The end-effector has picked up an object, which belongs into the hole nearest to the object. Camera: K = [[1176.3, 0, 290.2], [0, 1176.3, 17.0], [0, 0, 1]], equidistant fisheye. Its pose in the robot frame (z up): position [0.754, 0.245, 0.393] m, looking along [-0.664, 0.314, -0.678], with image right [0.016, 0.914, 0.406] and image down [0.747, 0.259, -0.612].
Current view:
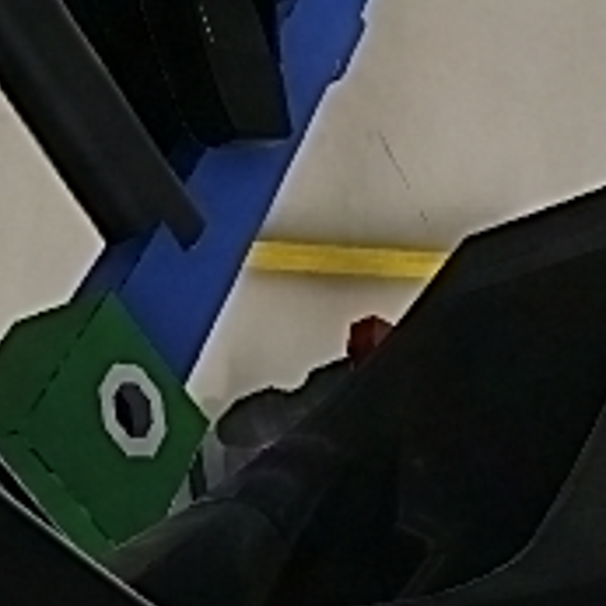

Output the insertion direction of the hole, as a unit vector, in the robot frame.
[0.00, -0.53, -0.85]

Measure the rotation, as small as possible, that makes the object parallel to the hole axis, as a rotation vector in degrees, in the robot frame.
[5, 7, -4]

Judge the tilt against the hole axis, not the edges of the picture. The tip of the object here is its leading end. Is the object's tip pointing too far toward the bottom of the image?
Yes

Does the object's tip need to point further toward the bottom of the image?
No

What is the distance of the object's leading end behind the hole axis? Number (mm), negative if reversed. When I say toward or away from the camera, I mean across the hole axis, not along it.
-1.7

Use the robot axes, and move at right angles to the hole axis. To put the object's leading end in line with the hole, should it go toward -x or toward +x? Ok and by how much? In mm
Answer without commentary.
-x, 5.3 mm

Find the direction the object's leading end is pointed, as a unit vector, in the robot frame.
[0.14, -0.59, -0.80]

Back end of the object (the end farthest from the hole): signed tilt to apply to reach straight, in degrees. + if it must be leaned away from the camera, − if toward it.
-8°

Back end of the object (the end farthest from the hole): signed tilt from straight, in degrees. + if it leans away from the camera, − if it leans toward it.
8°

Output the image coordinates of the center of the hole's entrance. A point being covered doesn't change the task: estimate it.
(133, 410)

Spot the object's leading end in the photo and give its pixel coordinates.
(221, 434)

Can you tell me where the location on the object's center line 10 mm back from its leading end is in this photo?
(301, 404)

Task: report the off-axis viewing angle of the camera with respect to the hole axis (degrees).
52°

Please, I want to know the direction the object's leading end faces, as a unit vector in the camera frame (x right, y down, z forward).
[-0.86, 0.44, 0.26]

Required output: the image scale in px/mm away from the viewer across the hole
5.4

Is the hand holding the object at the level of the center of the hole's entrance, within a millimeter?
No

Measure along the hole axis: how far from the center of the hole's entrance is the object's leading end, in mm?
12.2 mm

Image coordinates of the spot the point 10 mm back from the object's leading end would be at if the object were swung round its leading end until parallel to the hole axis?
(298, 414)

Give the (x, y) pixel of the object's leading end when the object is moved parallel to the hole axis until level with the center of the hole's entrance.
(135, 455)

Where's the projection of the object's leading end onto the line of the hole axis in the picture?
(217, 387)

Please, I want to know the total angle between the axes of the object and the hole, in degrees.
9°
